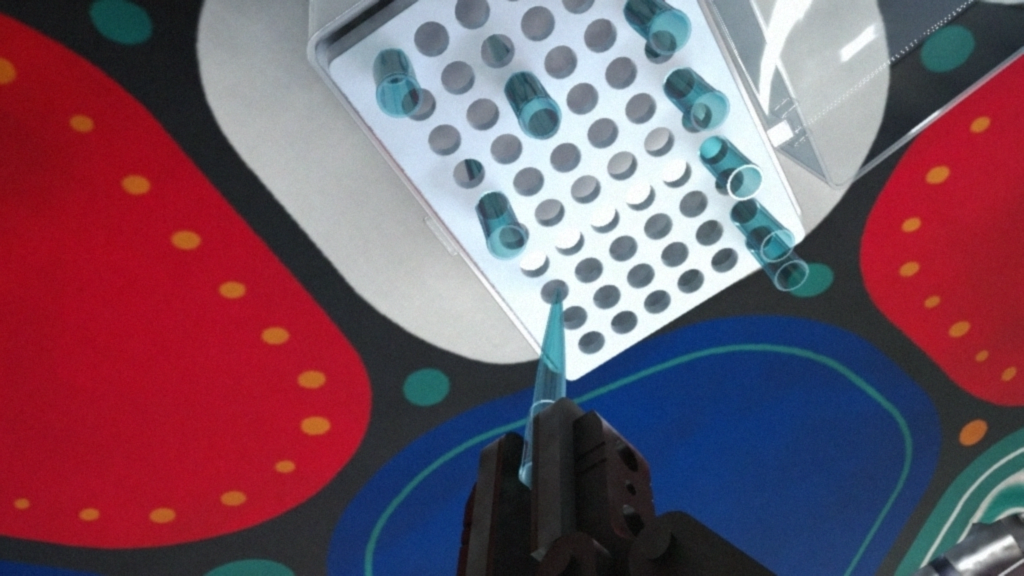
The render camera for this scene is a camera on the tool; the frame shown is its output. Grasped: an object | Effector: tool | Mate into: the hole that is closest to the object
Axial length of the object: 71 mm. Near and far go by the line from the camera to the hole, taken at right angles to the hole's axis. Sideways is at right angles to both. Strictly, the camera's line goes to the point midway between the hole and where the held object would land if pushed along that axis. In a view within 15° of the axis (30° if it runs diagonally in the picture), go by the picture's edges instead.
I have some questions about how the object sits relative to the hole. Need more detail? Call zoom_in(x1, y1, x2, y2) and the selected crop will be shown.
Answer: zoom_in(510, 250, 630, 370)
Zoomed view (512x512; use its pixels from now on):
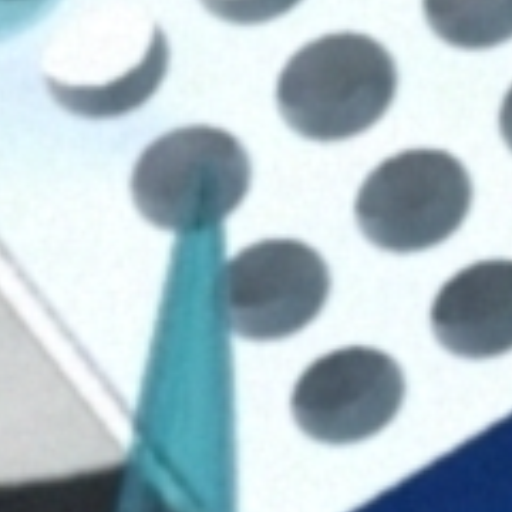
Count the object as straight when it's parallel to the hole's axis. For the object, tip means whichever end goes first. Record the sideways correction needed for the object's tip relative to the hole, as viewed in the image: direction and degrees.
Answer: Left, 15.0°
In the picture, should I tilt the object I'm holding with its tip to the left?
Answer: Yes
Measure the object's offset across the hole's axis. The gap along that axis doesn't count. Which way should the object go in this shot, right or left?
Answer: It should go left.
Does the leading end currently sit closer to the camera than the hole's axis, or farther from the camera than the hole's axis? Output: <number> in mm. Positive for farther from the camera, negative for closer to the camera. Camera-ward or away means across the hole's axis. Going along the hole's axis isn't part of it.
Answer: -1
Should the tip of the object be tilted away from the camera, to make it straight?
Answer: No
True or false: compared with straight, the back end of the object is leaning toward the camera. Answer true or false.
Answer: true
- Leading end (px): (206, 168)
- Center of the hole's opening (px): (190, 179)
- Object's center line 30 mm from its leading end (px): (182, 449)
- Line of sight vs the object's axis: 30.8 degrees
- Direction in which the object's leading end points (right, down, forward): [0.09, -0.51, 0.86]
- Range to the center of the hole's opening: 23.4 cm
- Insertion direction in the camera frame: [-0.20, -0.52, 0.83]
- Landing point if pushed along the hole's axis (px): (201, 157)
